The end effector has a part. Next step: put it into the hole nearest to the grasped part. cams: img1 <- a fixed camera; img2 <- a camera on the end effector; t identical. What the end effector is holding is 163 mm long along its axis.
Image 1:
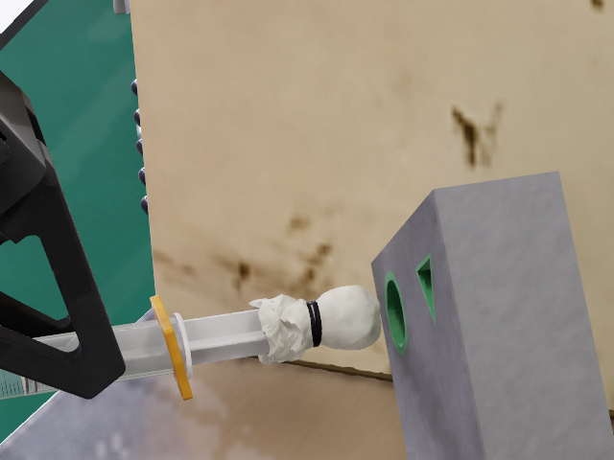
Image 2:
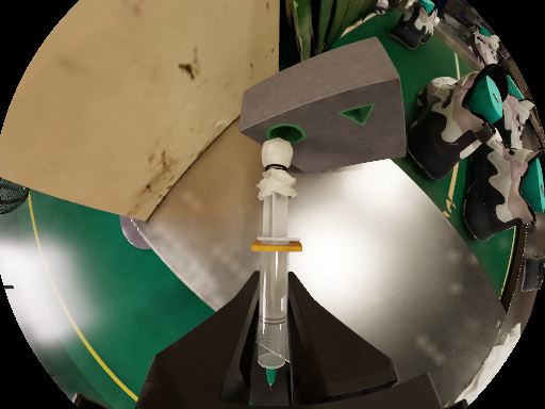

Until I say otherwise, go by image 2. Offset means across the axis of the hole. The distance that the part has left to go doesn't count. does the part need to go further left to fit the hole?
no

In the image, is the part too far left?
Yes

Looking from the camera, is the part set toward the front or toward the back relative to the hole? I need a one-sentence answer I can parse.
It is set toward the back.

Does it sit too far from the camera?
Yes.

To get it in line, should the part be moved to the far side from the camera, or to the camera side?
To the camera side, 2.0 mm.
